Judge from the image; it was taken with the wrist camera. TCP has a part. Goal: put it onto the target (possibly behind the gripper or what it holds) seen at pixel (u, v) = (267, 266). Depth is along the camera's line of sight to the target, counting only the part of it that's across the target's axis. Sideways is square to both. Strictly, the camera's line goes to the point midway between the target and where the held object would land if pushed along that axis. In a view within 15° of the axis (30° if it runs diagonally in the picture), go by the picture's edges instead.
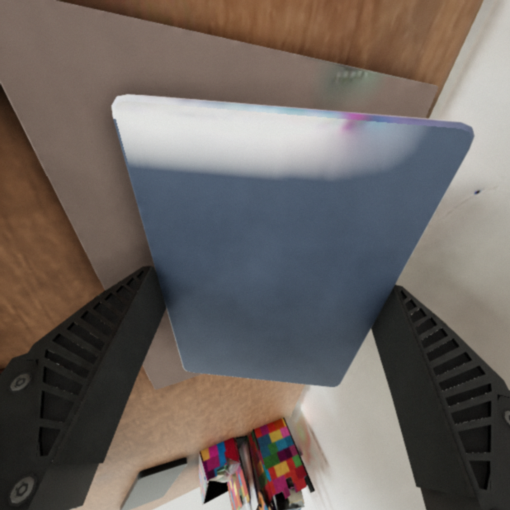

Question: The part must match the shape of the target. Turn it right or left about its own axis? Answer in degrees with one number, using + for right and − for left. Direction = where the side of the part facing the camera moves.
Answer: 0
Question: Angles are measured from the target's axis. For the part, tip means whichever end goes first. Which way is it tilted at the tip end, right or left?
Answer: right
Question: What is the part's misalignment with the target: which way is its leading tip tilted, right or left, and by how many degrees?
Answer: Right, 22 degrees
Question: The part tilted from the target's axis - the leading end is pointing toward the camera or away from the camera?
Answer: Away
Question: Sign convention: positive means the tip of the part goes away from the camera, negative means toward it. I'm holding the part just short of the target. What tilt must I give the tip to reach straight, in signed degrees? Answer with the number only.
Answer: -14
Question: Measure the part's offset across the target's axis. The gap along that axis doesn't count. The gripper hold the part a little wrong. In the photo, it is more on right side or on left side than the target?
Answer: Left side
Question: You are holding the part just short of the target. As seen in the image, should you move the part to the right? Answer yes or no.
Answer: Yes
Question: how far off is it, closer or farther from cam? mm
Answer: closer, 27.8 mm
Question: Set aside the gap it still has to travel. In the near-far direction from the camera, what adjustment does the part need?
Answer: Move it farther from the camera.
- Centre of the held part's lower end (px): (270, 283)
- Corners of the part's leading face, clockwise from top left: (129, 93), (456, 120), (335, 370), (190, 354)
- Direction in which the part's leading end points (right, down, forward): [0.07, -0.59, 0.81]
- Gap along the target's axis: 40.4 mm
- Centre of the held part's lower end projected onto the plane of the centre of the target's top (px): (246, 243)
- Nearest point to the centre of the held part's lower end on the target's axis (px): (293, 305)
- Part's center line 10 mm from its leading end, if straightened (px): (279, 297)
